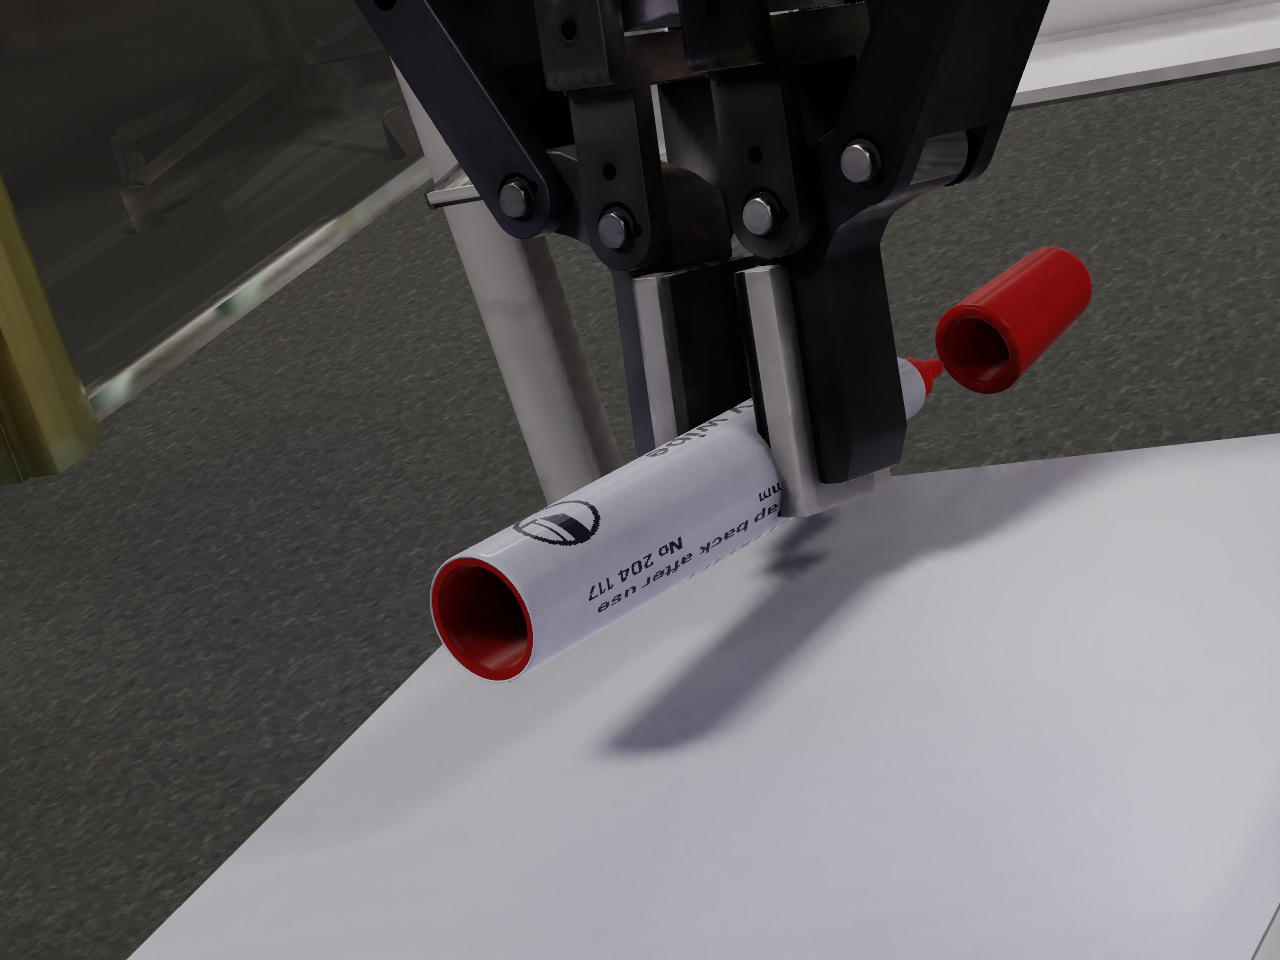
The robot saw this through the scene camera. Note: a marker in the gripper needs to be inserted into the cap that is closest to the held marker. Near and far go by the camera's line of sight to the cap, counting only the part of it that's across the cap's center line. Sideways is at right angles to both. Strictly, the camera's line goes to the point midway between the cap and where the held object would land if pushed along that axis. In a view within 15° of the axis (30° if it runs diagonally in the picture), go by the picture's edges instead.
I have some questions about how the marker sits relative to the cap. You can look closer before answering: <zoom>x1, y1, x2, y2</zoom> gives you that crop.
<zoom>880, 250, 1050, 420</zoom>
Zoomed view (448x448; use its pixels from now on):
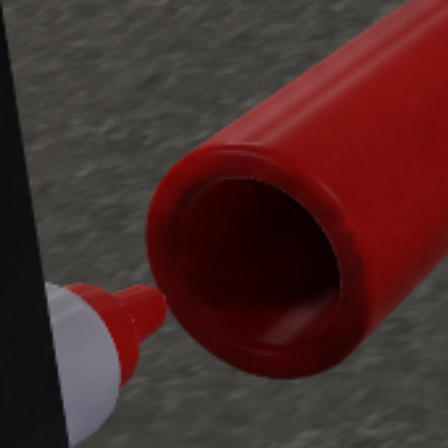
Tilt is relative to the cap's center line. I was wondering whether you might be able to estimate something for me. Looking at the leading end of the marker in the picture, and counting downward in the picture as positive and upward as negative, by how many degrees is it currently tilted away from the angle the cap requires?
+7°
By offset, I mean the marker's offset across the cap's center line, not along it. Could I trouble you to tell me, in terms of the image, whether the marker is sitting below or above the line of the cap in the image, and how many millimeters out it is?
Above, 2.1 mm
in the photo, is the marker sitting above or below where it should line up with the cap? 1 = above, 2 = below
1
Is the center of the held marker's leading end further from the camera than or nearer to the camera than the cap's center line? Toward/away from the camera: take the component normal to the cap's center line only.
Nearer
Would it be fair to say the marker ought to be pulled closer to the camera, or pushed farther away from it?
pushed
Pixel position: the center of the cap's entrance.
(253, 267)
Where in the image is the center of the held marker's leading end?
(164, 296)
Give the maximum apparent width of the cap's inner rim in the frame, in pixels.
188 px
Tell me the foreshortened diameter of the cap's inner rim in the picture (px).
144 px
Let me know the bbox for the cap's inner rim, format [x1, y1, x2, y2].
[171, 182, 336, 351]
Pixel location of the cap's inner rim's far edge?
(198, 314)
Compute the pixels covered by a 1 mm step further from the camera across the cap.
12.6
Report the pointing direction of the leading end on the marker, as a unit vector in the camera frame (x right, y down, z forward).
[0.61, -0.33, 0.72]
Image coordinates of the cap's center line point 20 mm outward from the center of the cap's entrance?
(90, 406)
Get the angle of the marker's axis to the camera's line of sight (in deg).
38°
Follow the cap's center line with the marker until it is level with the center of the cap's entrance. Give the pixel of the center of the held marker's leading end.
(246, 228)
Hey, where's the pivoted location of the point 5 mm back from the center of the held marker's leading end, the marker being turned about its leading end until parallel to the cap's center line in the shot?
(123, 331)
